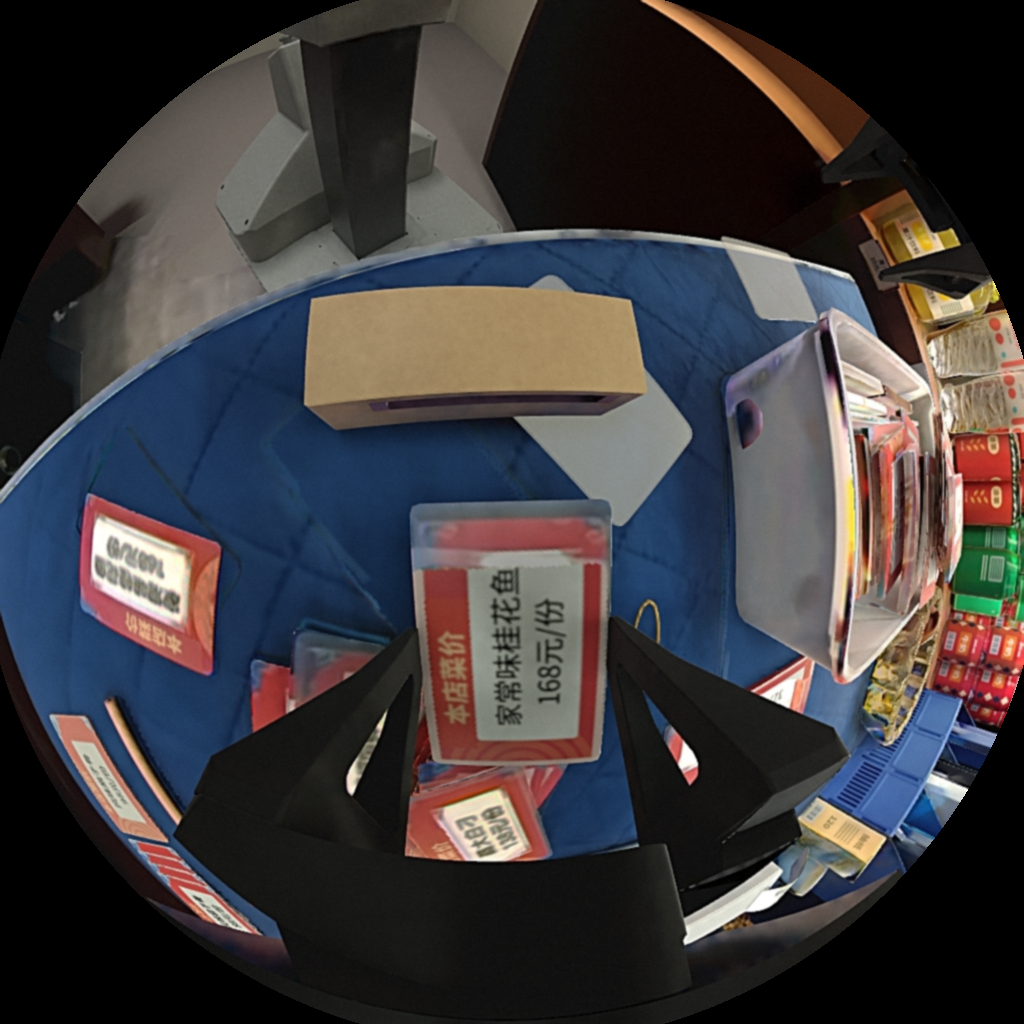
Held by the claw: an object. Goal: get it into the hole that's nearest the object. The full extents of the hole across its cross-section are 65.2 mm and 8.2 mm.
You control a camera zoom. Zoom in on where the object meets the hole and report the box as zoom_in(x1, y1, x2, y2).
zoom_in(320, 280, 860, 820)
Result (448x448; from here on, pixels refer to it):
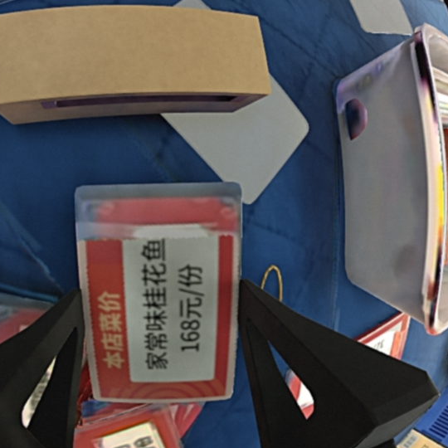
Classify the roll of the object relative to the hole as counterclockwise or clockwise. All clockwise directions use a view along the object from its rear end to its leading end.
Counterclockwise
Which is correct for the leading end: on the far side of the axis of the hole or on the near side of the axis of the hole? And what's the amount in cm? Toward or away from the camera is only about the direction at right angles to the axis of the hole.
0.32 cm to the far side
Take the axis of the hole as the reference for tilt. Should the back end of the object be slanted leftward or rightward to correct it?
It should be slanted rightward.
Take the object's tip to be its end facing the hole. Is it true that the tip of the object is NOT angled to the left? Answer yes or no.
yes
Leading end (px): (157, 183)
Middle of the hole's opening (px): (149, 98)
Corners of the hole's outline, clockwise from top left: (54, 101), (238, 96), (229, 101), (57, 107)
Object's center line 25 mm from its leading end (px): (159, 252)
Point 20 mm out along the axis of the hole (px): (154, 155)
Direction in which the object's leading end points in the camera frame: [-0.02, -1.00, -0.03]
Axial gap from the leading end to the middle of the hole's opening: 2.98 cm
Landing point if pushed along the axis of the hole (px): (150, 101)
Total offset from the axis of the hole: 0.32 cm
